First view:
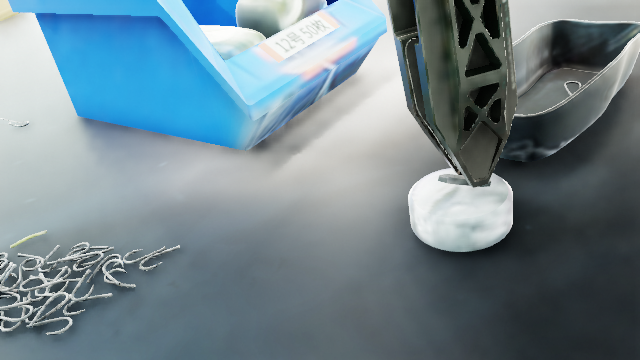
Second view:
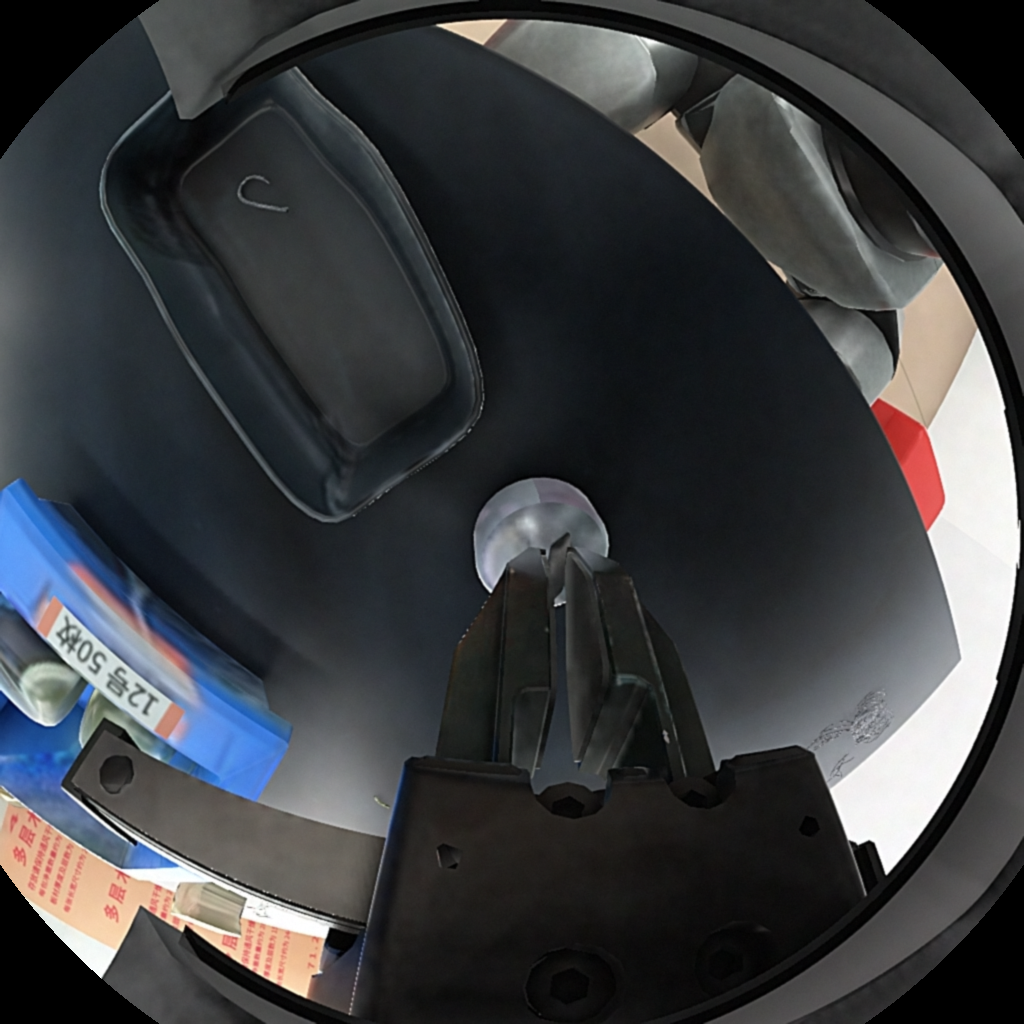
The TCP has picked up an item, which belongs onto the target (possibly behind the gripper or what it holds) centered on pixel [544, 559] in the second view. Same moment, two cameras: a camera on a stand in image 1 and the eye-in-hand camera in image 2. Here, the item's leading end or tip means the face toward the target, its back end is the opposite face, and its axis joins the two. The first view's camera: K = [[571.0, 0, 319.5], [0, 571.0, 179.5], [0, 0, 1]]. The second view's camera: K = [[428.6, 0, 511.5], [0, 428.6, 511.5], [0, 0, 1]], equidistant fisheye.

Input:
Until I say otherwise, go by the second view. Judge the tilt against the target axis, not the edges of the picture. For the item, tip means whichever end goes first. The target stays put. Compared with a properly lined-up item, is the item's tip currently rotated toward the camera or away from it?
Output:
The tip is rotated 20.8° away from the camera.
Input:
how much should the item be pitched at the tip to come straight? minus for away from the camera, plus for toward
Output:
+20.8°
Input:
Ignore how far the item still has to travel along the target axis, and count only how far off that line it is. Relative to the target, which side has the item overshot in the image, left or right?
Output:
Right
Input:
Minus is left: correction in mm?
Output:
-2.6 mm
